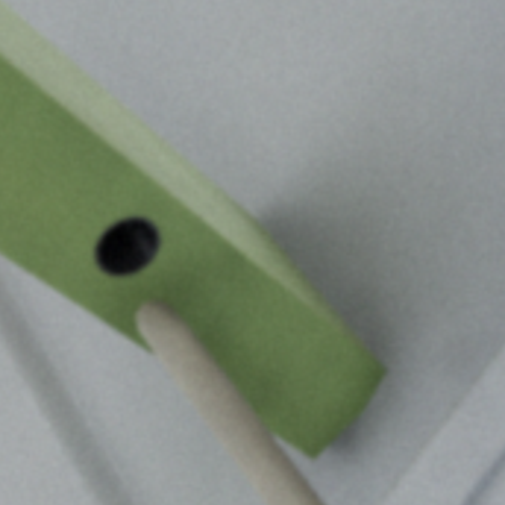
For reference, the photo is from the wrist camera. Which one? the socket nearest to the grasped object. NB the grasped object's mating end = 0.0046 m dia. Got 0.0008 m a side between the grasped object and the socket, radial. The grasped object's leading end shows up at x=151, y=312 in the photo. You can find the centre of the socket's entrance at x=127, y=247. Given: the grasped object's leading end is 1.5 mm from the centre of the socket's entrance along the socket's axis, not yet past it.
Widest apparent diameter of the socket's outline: 62 px
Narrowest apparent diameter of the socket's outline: 47 px
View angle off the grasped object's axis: 46°
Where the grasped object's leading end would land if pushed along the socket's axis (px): x=143, y=303

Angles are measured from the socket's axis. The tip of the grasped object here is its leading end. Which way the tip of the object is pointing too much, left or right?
It points too much to the right.

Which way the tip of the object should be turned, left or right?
It should be turned to the left.

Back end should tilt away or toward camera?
away

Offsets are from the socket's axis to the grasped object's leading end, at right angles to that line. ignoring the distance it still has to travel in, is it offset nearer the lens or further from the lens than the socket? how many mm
further from the lens, 7.5 mm

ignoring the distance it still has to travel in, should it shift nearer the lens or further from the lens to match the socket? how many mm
nearer the lens, 7.5 mm
